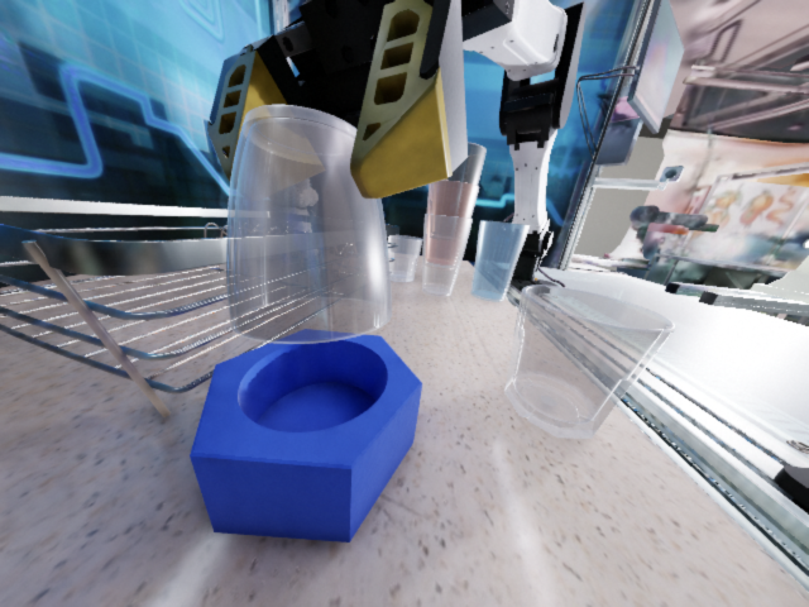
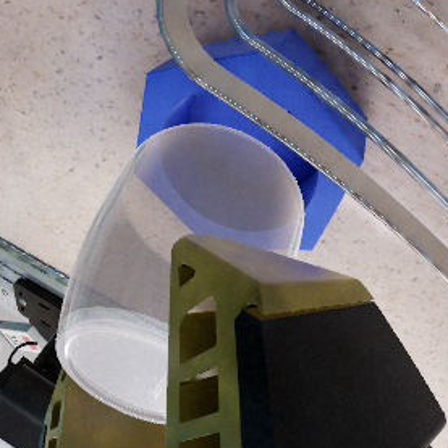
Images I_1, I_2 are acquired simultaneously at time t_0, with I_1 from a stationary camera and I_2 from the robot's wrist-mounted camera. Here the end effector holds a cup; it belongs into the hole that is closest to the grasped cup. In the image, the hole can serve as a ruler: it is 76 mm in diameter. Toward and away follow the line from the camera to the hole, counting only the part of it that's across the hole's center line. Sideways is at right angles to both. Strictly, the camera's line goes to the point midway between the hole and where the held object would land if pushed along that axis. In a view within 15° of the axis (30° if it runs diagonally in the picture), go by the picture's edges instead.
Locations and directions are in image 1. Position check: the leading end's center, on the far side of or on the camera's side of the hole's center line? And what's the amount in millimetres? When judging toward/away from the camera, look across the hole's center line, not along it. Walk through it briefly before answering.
Image 1: leading end at (319, 314), hole at (320, 373)
Image 2: leading end at (209, 209), hole at (235, 165)
Let g be the gap along the axis, d the offset away from image 1's camera, and s the offset to the right in image 1
s ≈ 0.6 mm
In image 1 it looks 28.9 mm out along the axis: 0.8 g + 0.6 d = 28.9
In image 2 it looks 20.2 mm out along the axis: 0.57 g - 0.44 d + 0.7 s = 20.2
Solving: g = 35.4 mm, d = 0.9 mm
=> far side, 0.9 mm
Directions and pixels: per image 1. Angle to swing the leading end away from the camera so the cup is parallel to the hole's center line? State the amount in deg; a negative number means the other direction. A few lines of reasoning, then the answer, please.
If it were straight, the cup would be seen about 66° from end-on
It's seen about 73° from end-on
Its tail end leans 73 - 66 = 7° away from the camera, so its leading end points towards the camera
=> 7
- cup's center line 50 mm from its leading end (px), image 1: (314, 210)
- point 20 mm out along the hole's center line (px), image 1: (319, 342)
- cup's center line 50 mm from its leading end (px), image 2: (170, 301)
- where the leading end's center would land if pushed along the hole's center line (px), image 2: (237, 166)
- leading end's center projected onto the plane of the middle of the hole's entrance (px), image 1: (321, 372)
